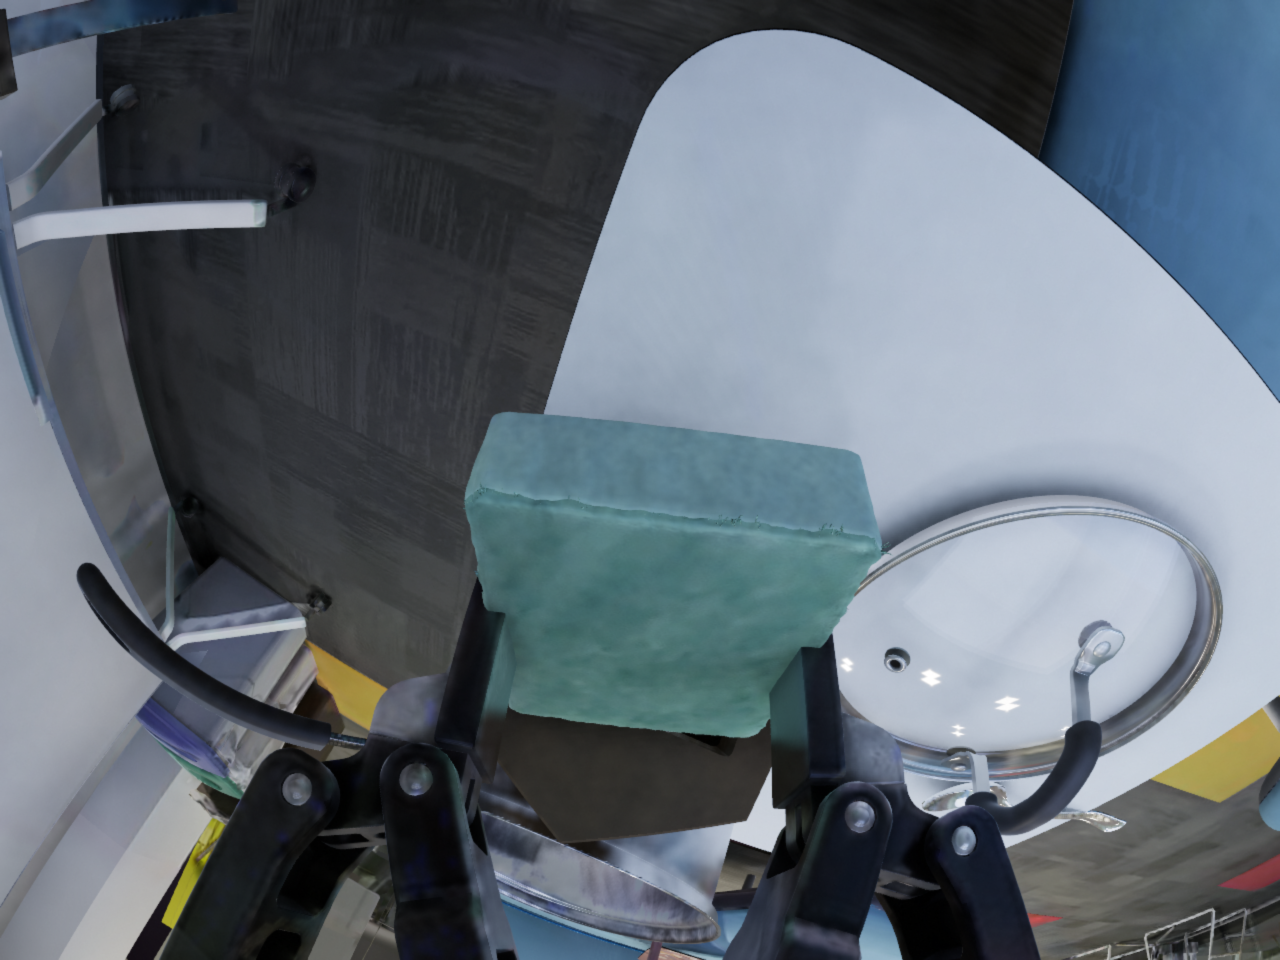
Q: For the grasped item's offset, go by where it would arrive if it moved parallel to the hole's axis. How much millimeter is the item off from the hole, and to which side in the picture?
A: 1.5 mm to the left
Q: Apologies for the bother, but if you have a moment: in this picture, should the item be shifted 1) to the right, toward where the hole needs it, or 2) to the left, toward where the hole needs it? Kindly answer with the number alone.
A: 1
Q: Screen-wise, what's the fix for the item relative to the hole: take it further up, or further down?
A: Take it further up on the screen.
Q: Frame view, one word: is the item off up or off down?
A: down
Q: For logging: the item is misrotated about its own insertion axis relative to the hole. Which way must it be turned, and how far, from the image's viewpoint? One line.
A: clockwise 18 degrees
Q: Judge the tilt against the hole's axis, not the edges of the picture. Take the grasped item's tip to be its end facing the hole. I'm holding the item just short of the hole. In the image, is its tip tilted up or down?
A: Down
